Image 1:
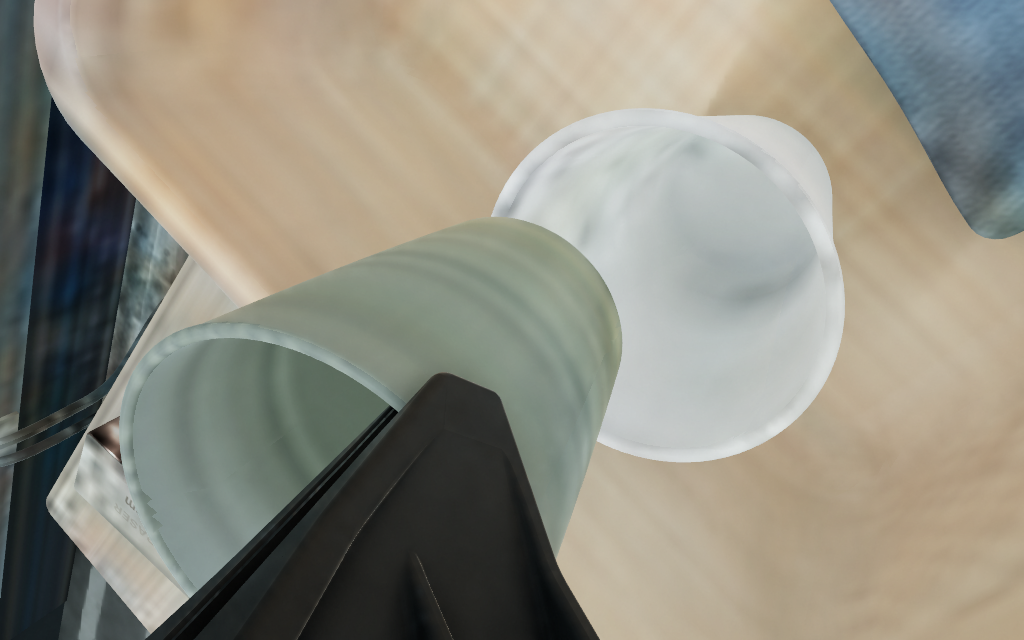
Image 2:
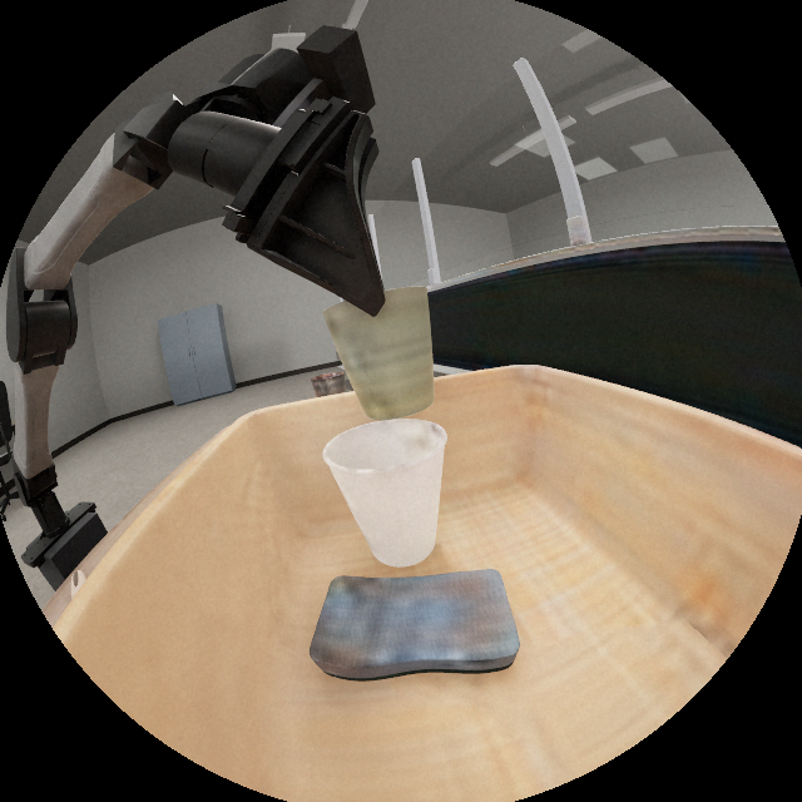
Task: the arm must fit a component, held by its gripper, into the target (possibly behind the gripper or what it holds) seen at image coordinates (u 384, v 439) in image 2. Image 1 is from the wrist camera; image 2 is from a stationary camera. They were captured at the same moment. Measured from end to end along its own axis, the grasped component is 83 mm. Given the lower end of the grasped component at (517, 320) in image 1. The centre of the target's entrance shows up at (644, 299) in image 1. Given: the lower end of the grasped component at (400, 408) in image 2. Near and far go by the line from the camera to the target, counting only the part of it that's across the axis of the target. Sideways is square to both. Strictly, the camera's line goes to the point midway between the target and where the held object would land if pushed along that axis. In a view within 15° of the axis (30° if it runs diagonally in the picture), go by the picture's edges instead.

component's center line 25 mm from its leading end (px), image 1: (469, 370)
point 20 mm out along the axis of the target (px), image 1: (612, 329)
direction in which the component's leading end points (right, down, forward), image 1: [0.42, -0.43, 0.80]
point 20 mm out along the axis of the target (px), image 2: (379, 412)
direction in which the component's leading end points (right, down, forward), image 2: [0.22, 0.94, 0.25]
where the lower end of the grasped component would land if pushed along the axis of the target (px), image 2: (402, 426)
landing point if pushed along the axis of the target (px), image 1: (543, 300)
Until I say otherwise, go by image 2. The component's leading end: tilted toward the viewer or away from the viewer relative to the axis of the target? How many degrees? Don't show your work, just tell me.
toward, 1.0°
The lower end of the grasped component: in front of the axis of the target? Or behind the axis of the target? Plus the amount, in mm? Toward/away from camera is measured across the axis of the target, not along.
behind, 21.8 mm
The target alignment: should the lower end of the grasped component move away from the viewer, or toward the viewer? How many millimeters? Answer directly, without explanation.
toward, 21.8 mm
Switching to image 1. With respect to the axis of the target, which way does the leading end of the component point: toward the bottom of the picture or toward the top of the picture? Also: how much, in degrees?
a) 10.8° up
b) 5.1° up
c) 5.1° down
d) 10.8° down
b
